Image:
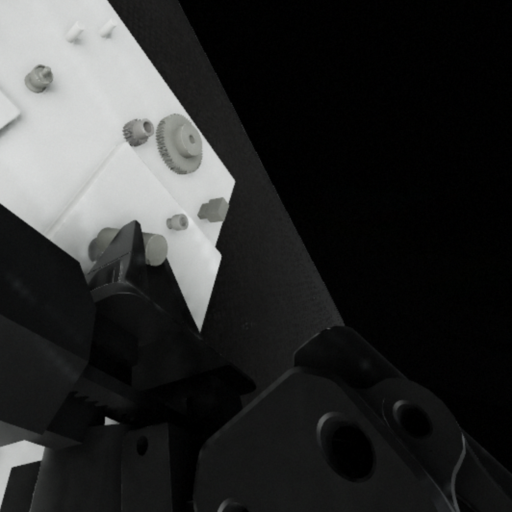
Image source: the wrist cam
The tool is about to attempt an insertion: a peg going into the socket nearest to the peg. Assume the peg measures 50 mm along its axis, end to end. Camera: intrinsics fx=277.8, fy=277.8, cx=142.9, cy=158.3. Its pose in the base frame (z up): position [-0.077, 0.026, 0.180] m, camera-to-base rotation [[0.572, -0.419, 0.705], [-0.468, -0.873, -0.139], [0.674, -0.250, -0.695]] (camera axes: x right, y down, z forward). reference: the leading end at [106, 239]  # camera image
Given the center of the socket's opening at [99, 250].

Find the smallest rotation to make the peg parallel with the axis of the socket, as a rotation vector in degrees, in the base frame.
[-6, 7, 0]

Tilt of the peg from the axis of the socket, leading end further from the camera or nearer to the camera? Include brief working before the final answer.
Leading end at [106, 239]
30 mm back along its center line: [134, 245]
If it were straight, that would be at [136, 237]
The difference has a component of 1.5 px nearer to the camera
At about 1.3 px/mm, that's 1.5 / 1.3 = 1.2 mm
Its back end leans asin(1.2 / 30) = 2° that way, so its leading end points further from the camera
Answer: Further

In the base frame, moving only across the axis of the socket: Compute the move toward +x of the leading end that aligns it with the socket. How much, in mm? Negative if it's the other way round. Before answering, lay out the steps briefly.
Move toward the bottom of the picture ≈ 6.5 mm, along [-0.57, -0.82, 0.00]
Move further from the camera ≈ -3.7 mm, along [0.82, -0.57, 0.00]
x: 6.5 × -0.57 + -3.7 × 0.82 = -6.7 mm
Answer: -6.7

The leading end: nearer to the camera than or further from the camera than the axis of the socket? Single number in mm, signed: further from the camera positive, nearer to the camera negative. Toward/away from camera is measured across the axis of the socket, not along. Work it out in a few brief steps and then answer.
Leading end at [106, 239], socket at [99, 250]
Gap along the axis ≈ 2.9 mm
Pushed straight in, it lands at [104, 239]
Its miss has a component of 4.7 px further from the camera
Scale that way ≈ 1.26 px/mm
Offset = 4.7 / 1.26 = 3.7 mm
Answer: 3.7

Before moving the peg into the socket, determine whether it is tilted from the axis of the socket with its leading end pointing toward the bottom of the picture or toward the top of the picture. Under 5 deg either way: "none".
Up

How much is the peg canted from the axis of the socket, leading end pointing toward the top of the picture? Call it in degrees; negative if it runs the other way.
9

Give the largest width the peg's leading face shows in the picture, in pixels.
26

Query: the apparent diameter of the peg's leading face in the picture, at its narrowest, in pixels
20

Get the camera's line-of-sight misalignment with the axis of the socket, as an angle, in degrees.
34

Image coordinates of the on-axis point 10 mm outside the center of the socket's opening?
[108, 250]
